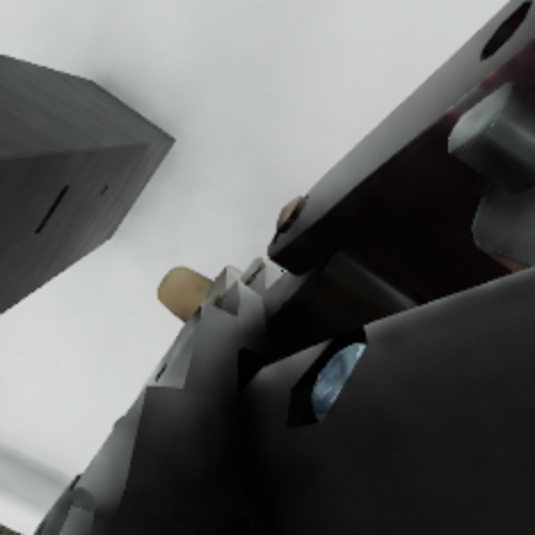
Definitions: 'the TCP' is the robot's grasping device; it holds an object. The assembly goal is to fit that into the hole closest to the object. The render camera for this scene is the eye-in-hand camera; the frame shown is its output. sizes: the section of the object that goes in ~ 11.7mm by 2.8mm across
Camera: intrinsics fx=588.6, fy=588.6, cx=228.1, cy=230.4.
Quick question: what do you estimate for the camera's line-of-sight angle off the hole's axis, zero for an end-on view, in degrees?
78°
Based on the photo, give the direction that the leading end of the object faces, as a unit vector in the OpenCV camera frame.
[-0.81, -0.58, -0.06]
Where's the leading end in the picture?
(163, 277)
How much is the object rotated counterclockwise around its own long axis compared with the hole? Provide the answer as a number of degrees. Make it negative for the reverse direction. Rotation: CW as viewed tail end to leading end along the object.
-16
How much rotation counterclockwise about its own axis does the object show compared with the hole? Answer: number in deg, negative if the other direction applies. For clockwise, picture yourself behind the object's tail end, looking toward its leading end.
-16
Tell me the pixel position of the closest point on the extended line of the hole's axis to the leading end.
(159, 283)
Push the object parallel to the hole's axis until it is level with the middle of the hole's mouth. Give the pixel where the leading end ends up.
(54, 202)
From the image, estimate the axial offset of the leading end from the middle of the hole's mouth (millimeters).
28.5 mm
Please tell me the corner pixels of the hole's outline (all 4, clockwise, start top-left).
(64, 185), (71, 183), (40, 232), (32, 235)
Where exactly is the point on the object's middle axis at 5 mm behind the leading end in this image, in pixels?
(182, 290)
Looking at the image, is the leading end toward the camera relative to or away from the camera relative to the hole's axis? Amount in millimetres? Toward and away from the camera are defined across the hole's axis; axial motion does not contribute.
Hard to tell from this view: somewhere between 8.0 mm toward and 2.0 mm away. I'd look again from closer, or from another side.
